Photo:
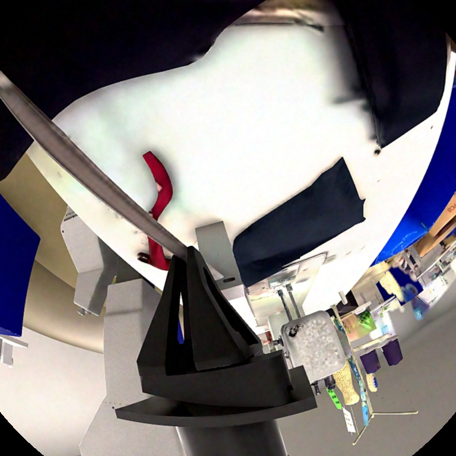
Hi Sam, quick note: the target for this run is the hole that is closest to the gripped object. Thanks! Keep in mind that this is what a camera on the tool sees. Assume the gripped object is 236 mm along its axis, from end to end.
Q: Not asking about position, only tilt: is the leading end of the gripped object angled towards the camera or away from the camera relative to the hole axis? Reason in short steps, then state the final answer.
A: Leading end at (218, 278)
50 mm back along its center line: (198, 263)
If it were straight, that would be at (208, 251)
The difference has a component of 7.5 px towards the camera
At about 1.07 px/mm, that's 7.5 / 1.07 = 7.0 mm
Its tail end leans asin(7.0 / 50) = 8° that way, so its leading end points away from the camera
Answer: away

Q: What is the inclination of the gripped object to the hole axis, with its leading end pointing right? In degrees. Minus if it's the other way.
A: 12

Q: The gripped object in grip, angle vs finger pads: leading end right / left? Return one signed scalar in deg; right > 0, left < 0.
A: 0
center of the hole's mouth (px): (229, 279)
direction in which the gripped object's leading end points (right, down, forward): [0.28, 0.45, 0.85]
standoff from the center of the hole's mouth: 12.0 mm
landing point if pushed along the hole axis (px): (220, 283)
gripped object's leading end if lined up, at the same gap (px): (227, 275)
